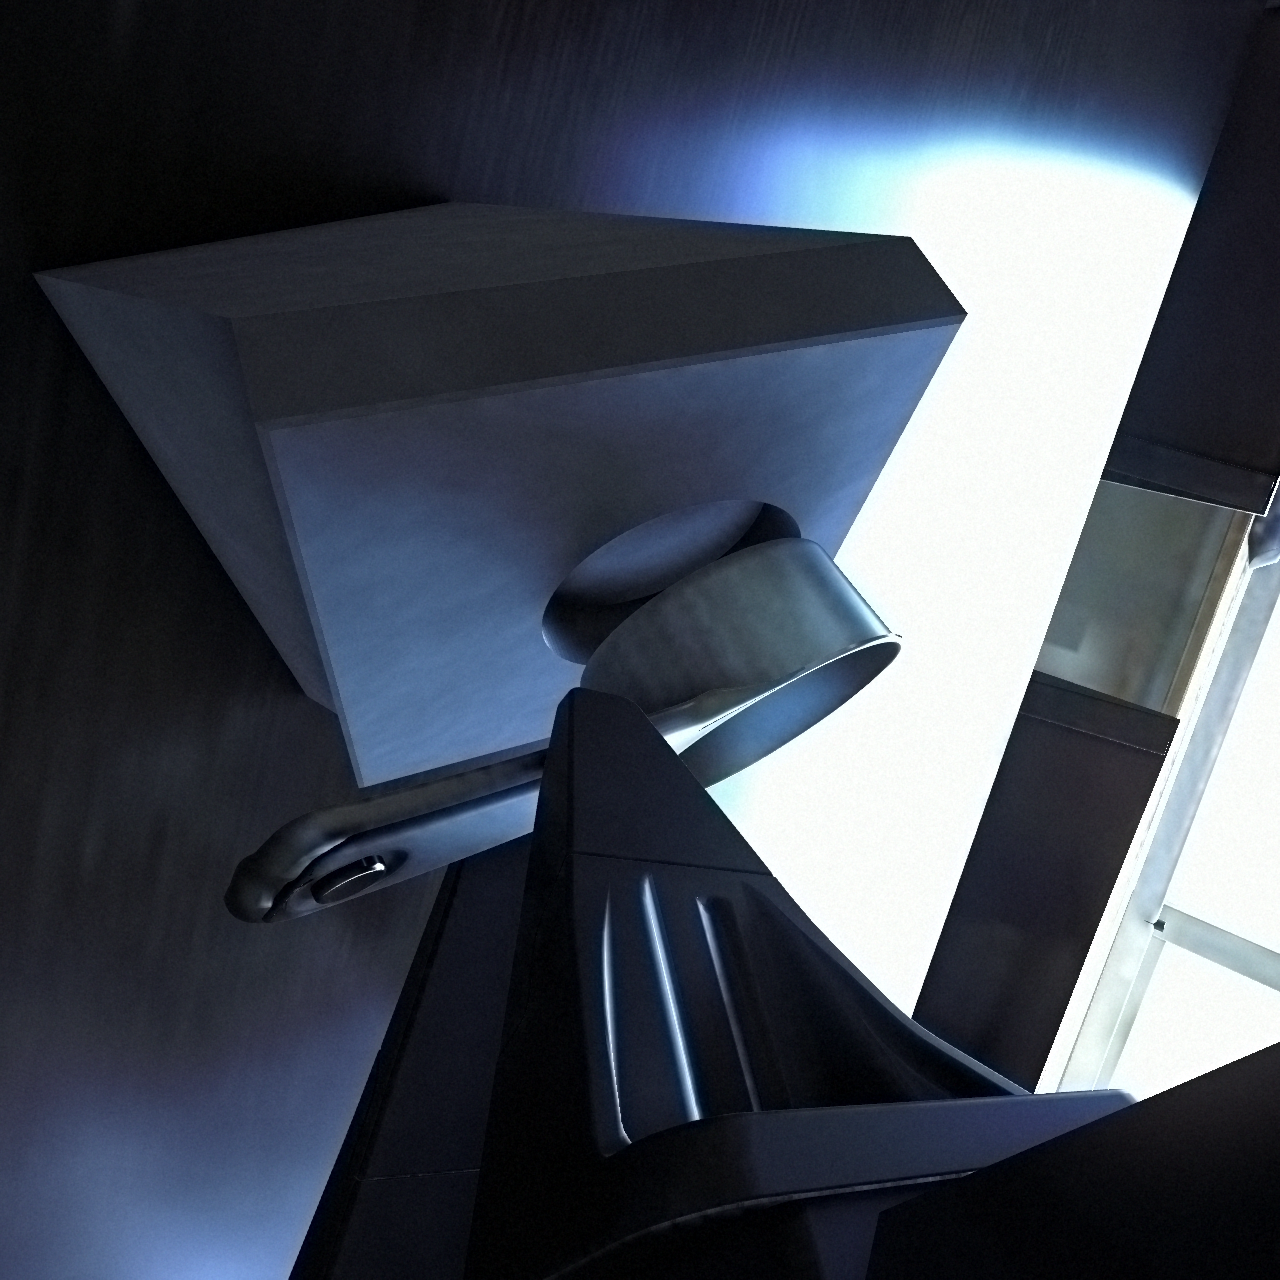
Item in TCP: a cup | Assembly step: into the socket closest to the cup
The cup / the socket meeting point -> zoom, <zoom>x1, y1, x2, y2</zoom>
<zoom>460, 360, 950, 850</zoom>
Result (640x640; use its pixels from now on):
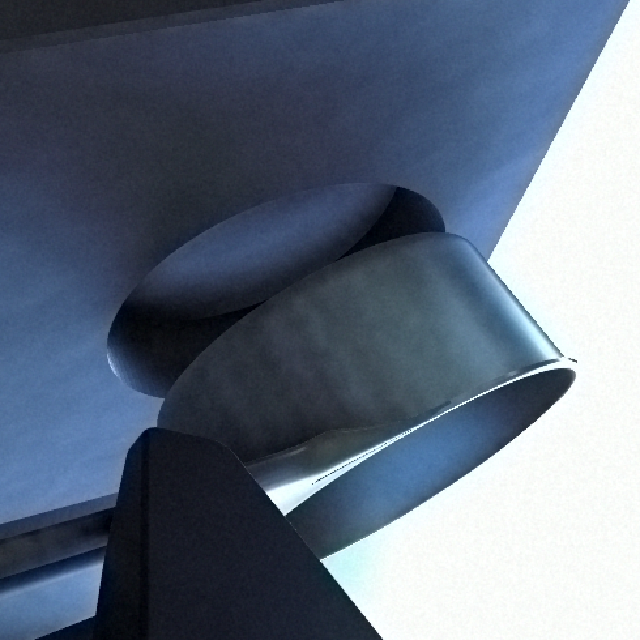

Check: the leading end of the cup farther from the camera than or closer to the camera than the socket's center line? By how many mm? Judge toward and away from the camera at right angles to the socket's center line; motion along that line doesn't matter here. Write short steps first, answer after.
Leading end at (312,339), socket at (279,302)
Gap along the axis ≈ 12.1 mm
Pushed straight in, it lands at (283,275)
Its miss has a component of 23.3 px closer to the camera
Scale that way ≈ 3.06 px/mm
Offset = 23.3 / 3.06 = 7.6 mm
Final answer: Closer, 7.6 mm

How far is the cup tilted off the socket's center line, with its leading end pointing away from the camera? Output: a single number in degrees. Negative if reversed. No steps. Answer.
-8

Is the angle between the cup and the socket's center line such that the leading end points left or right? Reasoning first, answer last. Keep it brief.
Leading end at (312,339)
20 mm back along its center line: (381,451)
If it were straight, that would be at (364,454)
The difference has a component of 17.1 px right
At about 6.98 px/mm, that's 17.1 / 6.98 = 2.4 mm
Its rear end leans asin(2.4 / 20) = 7° that way, so its leading end points left
Final answer: Left
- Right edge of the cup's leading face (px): (467,246)
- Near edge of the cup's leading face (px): (290,279)
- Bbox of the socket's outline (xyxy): [106, 182, 445, 400]
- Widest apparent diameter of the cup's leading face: 364 px
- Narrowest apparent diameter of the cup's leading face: 109 px
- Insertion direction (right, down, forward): [-0.34, -0.83, 0.44]
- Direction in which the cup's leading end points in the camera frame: [-0.48, -0.82, 0.31]
